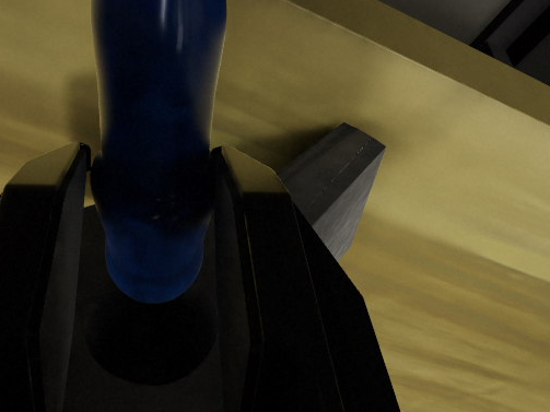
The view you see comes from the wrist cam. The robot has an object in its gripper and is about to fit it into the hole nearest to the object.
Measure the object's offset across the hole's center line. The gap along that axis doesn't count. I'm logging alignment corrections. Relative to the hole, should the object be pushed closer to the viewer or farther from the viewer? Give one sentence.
It should be pushed closer to the viewer.
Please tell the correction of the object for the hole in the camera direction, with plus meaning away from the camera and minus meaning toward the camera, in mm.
-3.4 mm
